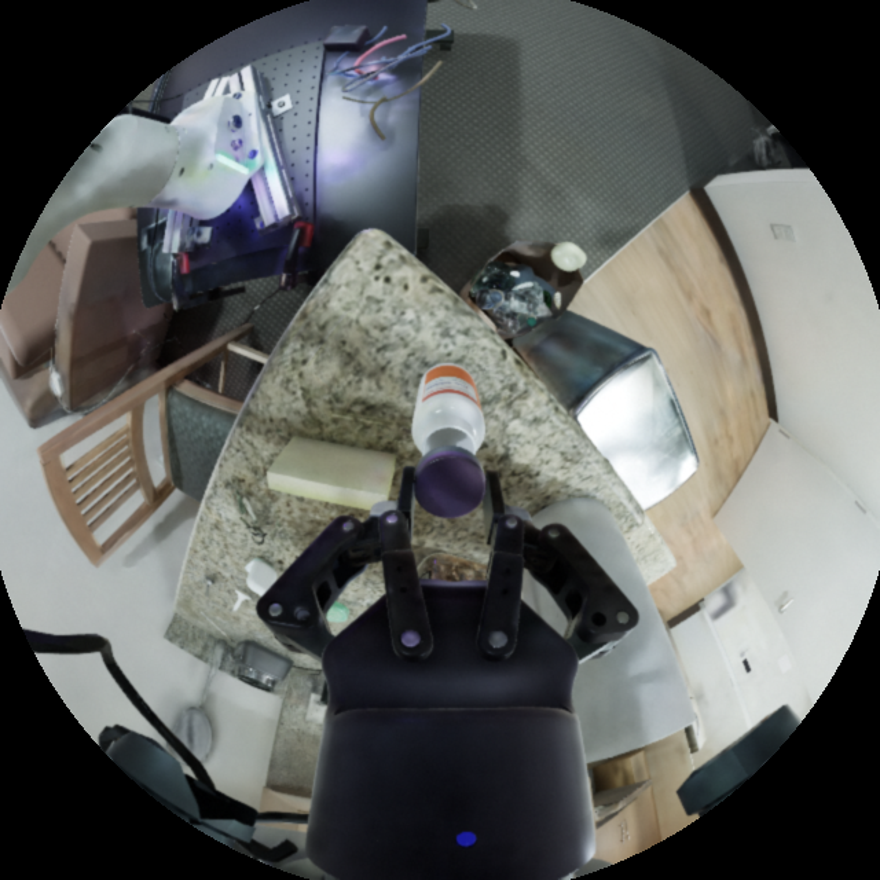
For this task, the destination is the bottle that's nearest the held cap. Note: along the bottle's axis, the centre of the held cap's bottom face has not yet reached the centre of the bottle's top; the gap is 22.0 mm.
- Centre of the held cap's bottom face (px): (449, 477)
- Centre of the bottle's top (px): (448, 449)
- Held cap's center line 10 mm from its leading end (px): (449, 486)
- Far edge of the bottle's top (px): (449, 471)
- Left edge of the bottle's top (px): (421, 450)
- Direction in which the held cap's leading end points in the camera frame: [-0.01, -0.37, 0.93]
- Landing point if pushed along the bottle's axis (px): (448, 455)
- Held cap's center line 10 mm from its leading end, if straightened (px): (449, 488)
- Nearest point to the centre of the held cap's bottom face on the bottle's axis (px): (449, 471)
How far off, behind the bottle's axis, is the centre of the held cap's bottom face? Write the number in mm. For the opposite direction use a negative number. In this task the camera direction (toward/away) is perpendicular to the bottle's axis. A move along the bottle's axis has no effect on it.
+4
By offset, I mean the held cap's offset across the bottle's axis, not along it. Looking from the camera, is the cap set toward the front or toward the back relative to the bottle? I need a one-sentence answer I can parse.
It is set toward the back.
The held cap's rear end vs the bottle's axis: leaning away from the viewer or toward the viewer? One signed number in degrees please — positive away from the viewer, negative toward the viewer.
-9
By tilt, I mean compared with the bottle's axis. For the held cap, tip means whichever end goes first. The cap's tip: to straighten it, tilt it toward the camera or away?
Toward, by 9°.
